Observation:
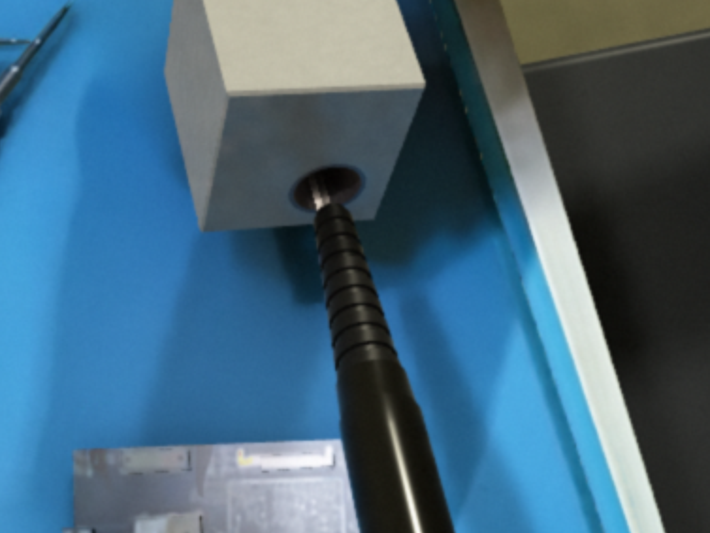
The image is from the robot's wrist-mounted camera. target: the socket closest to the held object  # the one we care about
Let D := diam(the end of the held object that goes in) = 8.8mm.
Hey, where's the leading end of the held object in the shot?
(331, 213)

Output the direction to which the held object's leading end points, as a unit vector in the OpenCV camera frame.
[-0.17, -0.75, 0.64]

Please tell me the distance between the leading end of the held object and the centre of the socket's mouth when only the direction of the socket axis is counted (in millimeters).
3.1 mm

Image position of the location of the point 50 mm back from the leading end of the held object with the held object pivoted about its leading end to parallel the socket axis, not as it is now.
(412, 492)

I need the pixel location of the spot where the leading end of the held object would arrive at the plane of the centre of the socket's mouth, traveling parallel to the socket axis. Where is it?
(326, 198)

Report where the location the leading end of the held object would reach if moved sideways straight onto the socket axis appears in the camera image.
(332, 204)

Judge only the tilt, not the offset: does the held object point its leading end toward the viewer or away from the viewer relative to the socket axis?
Away

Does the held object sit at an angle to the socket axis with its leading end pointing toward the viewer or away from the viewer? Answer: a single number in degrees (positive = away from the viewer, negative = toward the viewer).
+12

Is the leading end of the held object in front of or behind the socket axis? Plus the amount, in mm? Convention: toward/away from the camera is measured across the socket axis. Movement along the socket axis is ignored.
Behind, 2.6 mm

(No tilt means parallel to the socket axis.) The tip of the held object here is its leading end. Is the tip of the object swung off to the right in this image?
Yes.
